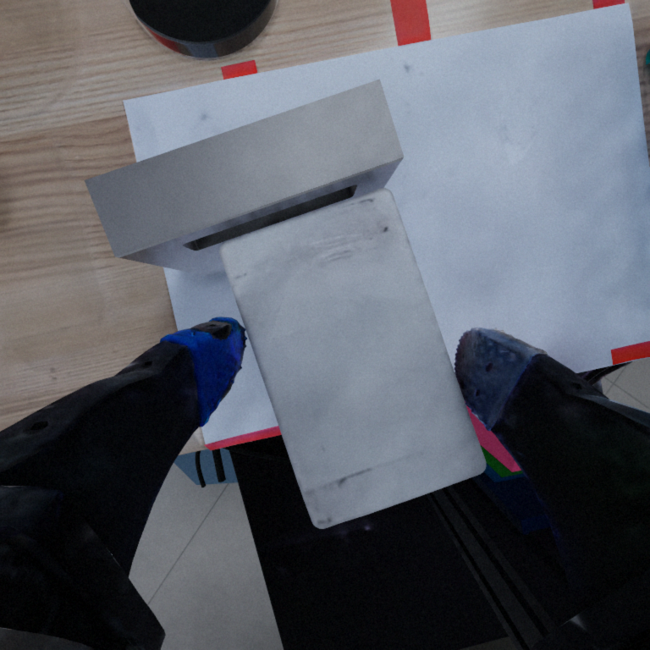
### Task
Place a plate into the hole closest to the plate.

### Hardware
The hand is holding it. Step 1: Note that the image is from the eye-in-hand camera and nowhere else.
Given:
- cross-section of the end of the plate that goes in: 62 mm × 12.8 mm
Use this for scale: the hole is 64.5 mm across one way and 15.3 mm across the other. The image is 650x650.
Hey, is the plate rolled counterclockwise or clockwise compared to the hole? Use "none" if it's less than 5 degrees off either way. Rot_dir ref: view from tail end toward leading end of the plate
none
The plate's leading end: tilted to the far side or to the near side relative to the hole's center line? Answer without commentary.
far side
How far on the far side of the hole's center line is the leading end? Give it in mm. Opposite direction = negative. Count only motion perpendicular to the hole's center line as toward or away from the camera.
-5.3
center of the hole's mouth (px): x=272, y=219
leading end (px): x=304, y=218
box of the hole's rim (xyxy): [180, 183, 358, 251]
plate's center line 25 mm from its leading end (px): x=327, y=286
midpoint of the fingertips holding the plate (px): x=348, y=326
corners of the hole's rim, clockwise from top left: x=180, y=245, x=358, y=183, x=352, y=196, x=195, y=251
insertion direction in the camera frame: [-0.33, -0.94, -0.09]
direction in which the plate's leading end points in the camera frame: [-0.33, -0.95, 0.00]
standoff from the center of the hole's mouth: 4.7 mm
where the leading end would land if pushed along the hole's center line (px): x=299, y=205
